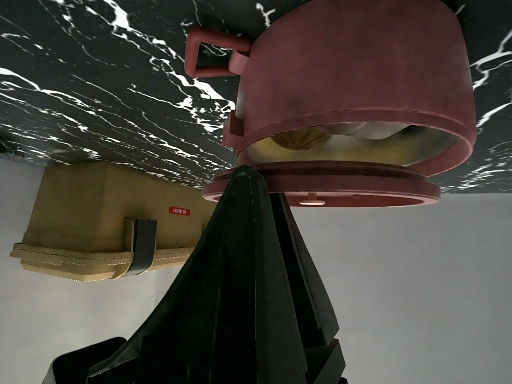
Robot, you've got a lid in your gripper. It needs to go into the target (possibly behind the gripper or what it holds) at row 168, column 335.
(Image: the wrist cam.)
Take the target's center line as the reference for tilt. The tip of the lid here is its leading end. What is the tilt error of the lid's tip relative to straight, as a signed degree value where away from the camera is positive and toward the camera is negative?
-4°
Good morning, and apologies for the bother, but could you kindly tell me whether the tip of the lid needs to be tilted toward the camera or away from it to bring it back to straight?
Away
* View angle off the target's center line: 74°
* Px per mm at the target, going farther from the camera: 0.4
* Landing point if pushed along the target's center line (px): [308, 167]
